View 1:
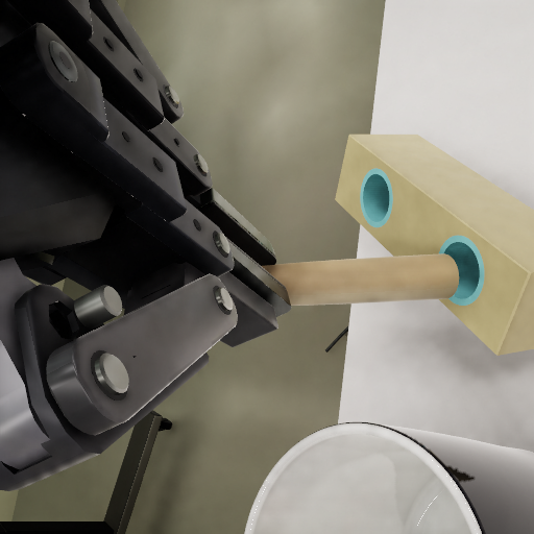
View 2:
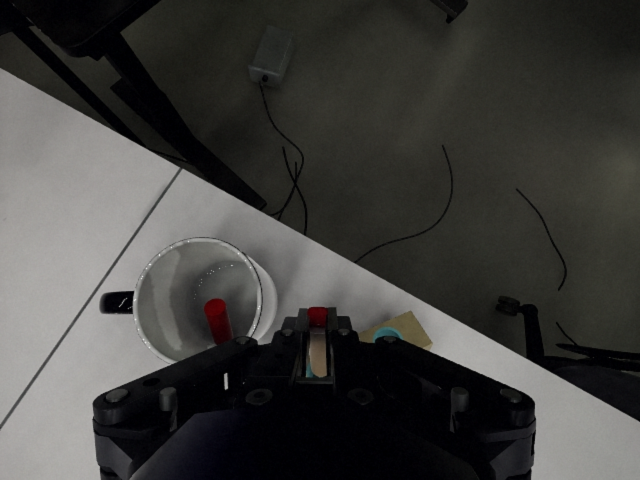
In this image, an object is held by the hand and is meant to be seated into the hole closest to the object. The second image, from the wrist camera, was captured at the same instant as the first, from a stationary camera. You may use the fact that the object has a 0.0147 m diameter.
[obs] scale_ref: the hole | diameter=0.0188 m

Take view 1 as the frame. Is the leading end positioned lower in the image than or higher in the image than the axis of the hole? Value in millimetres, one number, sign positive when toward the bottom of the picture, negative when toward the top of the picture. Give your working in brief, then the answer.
Leading end at [443, 276], hole at [459, 270]
Gap along the axis ≈ 5.6 mm
Pushed straight in, it lands at [457, 274]
Its miss has a component of 4.2 px toward the bottom of the picture
Scale that way ≈ 3.05 px/mm
Offset = 4.2 / 3.05 = 1.4 mm
Final answer: 1.4
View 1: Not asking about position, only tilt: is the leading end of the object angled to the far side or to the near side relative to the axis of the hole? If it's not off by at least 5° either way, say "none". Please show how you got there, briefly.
Leading end at [443, 276]
50 mm back along its center line: [307, 283]
If it were straight, that would be at [306, 291]
The difference has a component of 0.8 px to the near side
At about 1.51 px/mm, that's 0.8 / 1.51 = 0.5 mm
Its back end leans asin(0.5 / 50) = 1° that way, so its leading end points to the far side
Final answer: none
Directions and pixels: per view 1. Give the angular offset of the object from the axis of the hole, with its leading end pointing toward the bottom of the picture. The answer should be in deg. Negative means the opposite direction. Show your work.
Leading end at [443, 276]
50 mm back along its center line: [307, 283]
If it were straight, that would be at [306, 291]
The difference has a component of 7.7 px toward the top of the picture
At about 3.39 px/mm, that's 7.7 / 3.39 = 2.3 mm
Its back end leans asin(2.3 / 50) = 3° that way, so its leading end points toward the bottom of the picture
Final answer: 3
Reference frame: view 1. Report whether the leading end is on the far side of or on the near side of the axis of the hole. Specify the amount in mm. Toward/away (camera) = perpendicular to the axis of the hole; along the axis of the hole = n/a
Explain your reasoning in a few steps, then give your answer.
View 1: leading end at [443, 276], hole at [459, 270]
View 2: leading end at [321, 366], hole at [322, 371]
Let g be the gap along the axis, d the offset away from view 1's camera, and s the offset downward in view 1
s ≈ 1.4 mm
In view 1 it looks 5.1 mm out along the axis: 0.77 g + 0.64 d = 5.1
In view 2 it looks -0.3 mm across the axis (right is positive): 0.65 d - 0.76 s = -0.3
Solving: g = 5.6 mm, d = 1.2 mm
Final answer: 1.2 mm to the far side
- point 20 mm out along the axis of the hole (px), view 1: [408, 275]
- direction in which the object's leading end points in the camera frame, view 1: [0.92, -0.04, 0.40]
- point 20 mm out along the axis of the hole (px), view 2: [320, 361]
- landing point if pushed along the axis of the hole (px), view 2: [321, 368]
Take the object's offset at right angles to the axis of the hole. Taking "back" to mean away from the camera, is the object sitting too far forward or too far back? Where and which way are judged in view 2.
too far back
